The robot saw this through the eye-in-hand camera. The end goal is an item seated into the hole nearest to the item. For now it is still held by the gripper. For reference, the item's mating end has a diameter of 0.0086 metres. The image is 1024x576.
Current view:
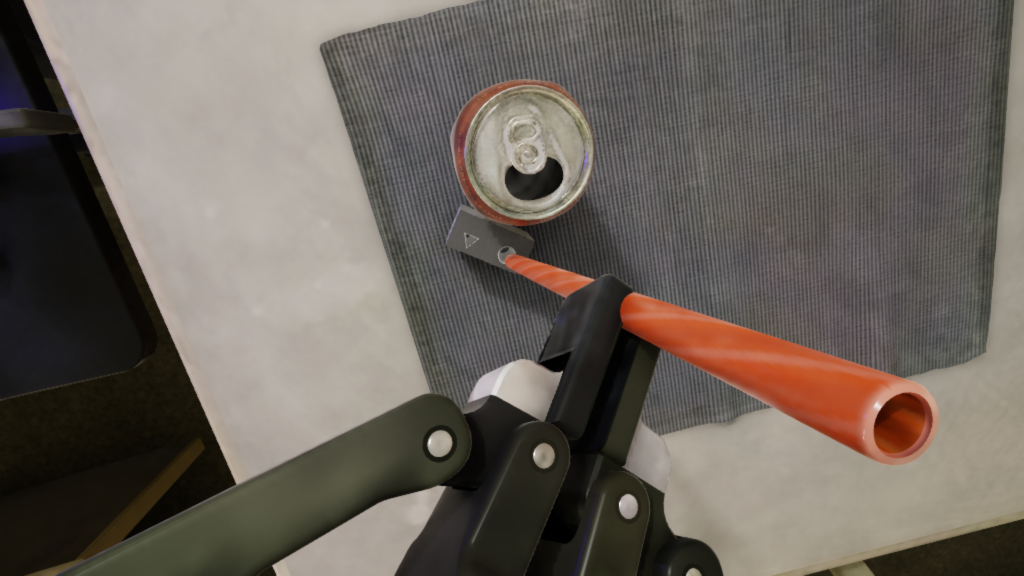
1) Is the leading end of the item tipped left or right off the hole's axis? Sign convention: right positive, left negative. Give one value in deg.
-4
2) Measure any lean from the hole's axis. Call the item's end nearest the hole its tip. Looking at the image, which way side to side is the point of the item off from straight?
Left
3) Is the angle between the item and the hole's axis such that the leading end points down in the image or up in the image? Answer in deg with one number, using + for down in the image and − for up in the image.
8
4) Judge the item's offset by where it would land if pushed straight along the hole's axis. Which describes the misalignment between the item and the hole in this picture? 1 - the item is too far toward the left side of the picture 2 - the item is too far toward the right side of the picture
2
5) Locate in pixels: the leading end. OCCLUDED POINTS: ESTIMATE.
(512, 261)
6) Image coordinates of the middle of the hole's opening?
(506, 255)
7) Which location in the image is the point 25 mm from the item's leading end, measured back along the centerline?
(520, 264)
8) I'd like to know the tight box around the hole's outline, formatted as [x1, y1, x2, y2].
[498, 247, 515, 263]
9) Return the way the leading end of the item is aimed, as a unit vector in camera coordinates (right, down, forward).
[-0.16, -0.12, 0.98]
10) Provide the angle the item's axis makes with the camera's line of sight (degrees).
10
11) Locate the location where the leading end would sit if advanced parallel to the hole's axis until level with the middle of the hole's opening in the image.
(508, 252)
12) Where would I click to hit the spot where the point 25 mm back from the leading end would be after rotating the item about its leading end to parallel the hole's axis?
(516, 271)
